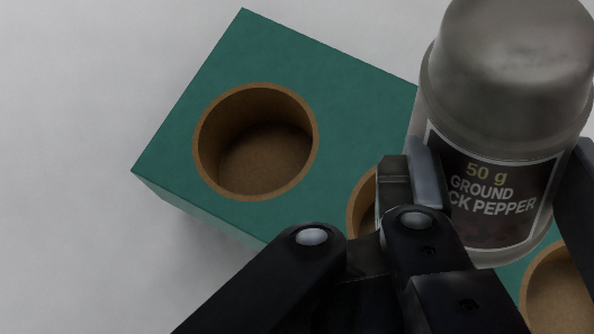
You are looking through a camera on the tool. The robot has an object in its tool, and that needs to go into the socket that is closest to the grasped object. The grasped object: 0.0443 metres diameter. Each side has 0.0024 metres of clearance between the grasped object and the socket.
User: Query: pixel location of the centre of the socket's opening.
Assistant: (413, 218)
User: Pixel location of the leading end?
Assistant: (472, 193)
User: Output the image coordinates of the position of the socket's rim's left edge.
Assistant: (352, 219)
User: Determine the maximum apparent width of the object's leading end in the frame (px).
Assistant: 164
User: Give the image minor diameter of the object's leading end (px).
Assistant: 138
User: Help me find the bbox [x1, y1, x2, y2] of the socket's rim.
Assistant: [352, 160, 474, 280]
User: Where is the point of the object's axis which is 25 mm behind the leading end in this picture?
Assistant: (487, 144)
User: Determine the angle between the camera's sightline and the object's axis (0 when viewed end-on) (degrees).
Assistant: 30
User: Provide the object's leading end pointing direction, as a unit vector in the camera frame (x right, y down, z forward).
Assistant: [-0.03, 0.60, 0.80]
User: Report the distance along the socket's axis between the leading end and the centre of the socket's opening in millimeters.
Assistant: Hard to tell from nearly end-on: roughly 64 to 93 mm. A side view would settle it.
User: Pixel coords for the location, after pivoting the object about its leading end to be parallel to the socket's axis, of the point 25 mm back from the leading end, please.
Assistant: (481, 164)
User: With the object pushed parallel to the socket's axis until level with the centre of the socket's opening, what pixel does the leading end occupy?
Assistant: (451, 257)
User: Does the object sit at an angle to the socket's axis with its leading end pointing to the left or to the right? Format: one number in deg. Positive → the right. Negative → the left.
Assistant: -4
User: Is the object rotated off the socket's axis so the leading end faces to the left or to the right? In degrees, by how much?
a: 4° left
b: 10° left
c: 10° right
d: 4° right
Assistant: a
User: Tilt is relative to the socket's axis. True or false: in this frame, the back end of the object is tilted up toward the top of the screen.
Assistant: True
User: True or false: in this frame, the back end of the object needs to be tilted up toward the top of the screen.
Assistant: False
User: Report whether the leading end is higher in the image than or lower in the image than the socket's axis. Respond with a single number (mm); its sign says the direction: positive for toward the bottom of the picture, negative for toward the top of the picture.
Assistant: 15.8
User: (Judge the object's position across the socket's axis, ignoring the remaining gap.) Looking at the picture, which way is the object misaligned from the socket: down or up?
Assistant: Down
